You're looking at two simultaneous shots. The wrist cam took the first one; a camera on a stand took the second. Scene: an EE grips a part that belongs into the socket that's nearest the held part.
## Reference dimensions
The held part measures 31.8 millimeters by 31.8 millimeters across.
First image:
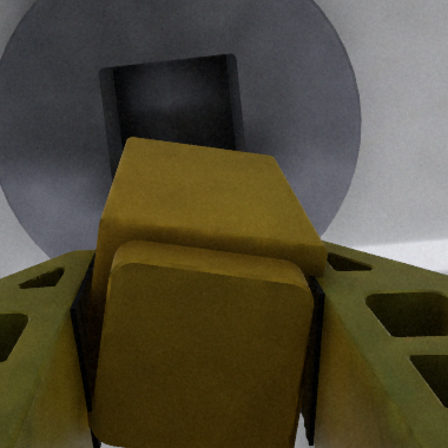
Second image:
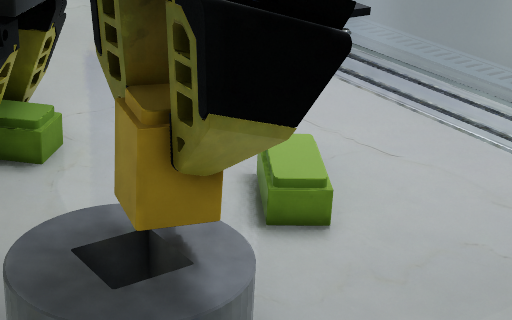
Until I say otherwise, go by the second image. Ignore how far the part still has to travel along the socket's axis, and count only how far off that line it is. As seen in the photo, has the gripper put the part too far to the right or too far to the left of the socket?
It has put it too far to the right.
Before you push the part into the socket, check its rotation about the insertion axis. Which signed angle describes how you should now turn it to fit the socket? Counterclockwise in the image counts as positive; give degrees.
+14.1°
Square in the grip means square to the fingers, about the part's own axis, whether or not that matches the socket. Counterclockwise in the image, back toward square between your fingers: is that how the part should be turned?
Yes
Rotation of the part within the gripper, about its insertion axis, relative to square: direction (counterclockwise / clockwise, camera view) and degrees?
clockwise, 10.2°
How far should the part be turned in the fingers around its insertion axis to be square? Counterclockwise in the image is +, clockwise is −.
10.2°
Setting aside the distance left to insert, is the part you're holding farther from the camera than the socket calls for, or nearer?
Farther
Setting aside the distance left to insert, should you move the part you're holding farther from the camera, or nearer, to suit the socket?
Nearer
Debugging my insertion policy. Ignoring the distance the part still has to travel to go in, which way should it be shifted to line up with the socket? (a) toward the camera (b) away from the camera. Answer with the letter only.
a
